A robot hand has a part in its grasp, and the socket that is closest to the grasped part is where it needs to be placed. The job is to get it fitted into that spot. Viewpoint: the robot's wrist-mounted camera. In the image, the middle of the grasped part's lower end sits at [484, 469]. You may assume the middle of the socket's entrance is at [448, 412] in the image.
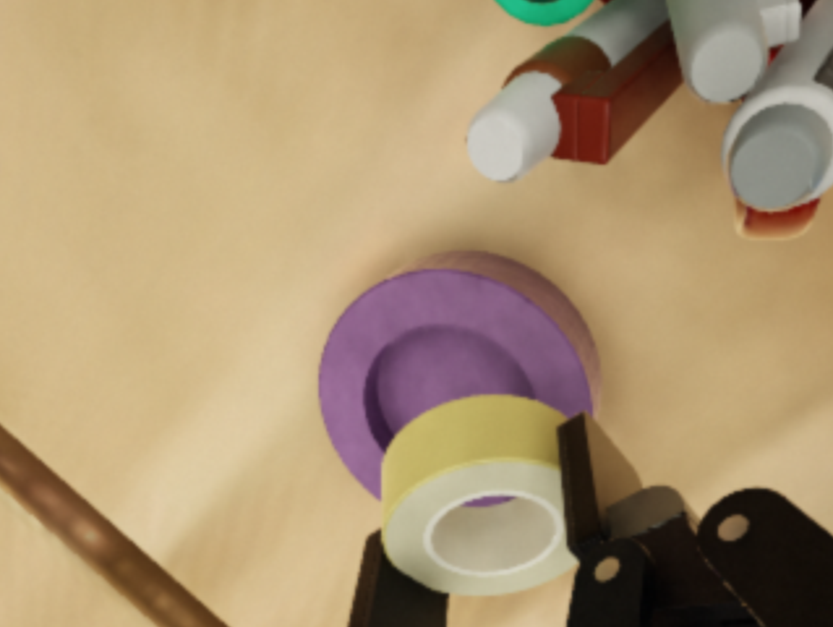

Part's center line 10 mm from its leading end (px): [489, 504]
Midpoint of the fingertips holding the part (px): [497, 497]
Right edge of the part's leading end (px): [585, 457]
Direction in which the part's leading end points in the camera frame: [-0.07, -0.72, 0.69]
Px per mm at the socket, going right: 3.5
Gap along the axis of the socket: 41.8 mm
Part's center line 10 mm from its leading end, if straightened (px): [472, 492]
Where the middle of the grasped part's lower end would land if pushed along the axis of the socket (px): [521, 397]

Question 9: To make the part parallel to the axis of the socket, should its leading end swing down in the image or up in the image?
Down

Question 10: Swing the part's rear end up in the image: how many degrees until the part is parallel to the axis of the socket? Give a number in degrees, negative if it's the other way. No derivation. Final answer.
+19

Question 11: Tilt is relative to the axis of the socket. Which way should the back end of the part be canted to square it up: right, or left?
It should be canted left.

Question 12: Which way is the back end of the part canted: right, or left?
It's canted right.

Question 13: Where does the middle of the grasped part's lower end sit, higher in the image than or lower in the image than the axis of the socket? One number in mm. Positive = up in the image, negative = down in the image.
+6.9

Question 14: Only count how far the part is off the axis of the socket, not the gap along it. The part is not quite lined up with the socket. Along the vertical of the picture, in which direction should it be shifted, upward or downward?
Downward

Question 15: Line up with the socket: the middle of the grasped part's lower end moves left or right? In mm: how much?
20.5 mm left

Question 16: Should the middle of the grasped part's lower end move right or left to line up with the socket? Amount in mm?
20.5 mm left
